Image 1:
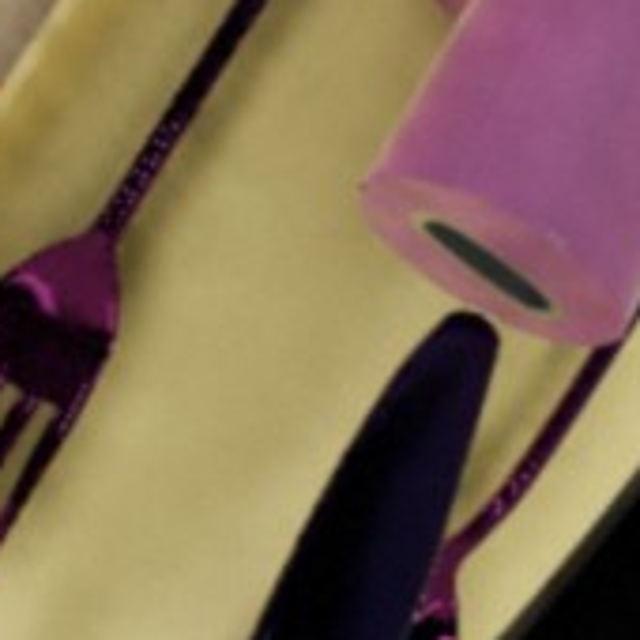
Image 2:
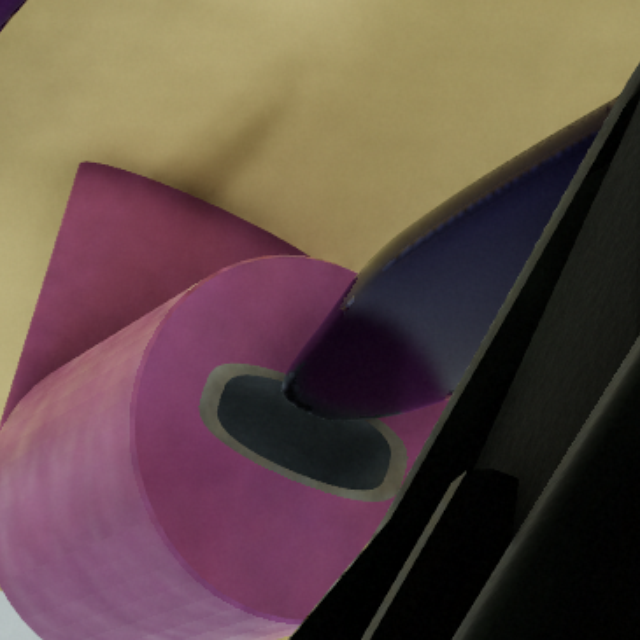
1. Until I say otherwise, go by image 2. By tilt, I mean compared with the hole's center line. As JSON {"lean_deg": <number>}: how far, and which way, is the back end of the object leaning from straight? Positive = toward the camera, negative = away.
{"lean_deg": 4}
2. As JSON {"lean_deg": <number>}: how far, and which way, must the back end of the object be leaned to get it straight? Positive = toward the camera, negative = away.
{"lean_deg": -4}
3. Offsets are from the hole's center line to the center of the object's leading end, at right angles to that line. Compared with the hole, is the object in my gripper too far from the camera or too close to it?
It's too close to the camera.
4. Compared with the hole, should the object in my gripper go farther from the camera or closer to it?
It should go farther from the camera.
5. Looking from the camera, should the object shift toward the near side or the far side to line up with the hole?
Far side
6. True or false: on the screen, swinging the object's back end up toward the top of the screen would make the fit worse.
True
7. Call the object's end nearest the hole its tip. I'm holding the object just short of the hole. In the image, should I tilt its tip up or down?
Up
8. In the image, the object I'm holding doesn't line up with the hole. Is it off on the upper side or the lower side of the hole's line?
upper
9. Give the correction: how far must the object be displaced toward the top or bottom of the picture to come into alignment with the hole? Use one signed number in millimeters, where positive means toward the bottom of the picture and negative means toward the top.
+2.8 mm
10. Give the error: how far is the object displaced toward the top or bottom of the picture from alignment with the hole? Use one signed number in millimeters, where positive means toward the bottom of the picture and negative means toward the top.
-2.8 mm
